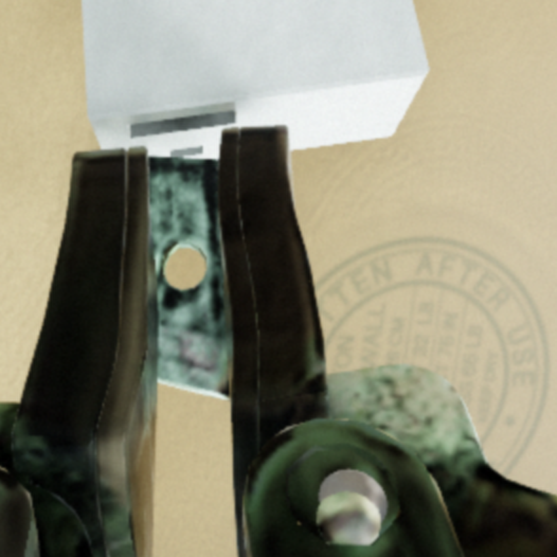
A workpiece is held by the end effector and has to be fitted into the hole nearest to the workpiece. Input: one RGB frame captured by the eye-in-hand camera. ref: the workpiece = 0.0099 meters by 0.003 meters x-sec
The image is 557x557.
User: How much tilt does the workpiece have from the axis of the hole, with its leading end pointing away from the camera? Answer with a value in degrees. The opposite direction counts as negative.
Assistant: 5
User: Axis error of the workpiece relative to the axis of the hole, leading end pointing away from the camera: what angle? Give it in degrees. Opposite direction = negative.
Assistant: 5
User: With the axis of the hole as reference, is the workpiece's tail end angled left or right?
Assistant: left
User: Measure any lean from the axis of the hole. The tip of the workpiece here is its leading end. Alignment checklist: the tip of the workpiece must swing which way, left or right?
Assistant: left
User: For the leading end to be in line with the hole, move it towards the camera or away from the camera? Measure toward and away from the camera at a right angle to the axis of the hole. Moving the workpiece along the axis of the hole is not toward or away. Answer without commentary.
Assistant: towards
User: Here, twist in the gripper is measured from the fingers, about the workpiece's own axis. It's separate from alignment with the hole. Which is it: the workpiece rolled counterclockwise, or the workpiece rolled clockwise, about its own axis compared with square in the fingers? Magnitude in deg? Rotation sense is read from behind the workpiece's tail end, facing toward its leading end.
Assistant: 1 degree clockwise
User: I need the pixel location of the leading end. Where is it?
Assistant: [181, 154]
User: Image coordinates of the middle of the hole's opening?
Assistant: [182, 124]
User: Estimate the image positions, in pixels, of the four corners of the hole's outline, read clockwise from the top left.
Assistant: [126, 124], [236, 109], [236, 123], [130, 138]
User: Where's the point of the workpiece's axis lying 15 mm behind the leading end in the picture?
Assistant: [186, 292]
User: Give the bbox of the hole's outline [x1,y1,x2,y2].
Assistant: [126, 109, 236, 138]
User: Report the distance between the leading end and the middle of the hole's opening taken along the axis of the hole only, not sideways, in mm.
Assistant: 3
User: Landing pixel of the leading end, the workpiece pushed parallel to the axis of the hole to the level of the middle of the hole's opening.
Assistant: [179, 128]
